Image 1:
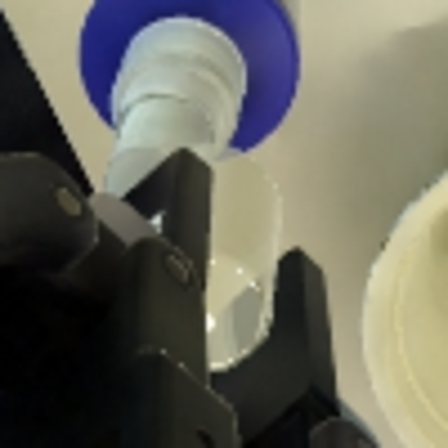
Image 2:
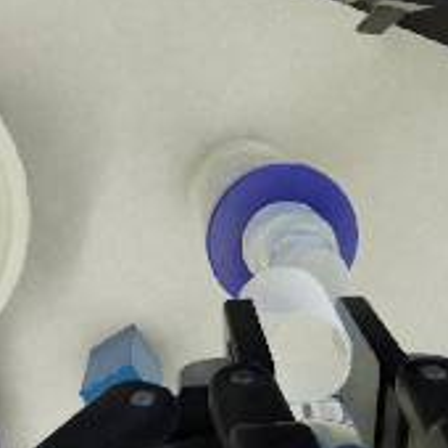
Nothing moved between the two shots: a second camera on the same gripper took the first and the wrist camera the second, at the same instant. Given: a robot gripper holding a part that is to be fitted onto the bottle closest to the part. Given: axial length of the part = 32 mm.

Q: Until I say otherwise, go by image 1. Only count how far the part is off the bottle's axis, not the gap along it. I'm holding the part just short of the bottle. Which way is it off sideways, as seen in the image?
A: Right.
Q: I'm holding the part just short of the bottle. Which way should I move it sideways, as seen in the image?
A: Left.
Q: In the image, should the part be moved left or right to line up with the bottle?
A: Left
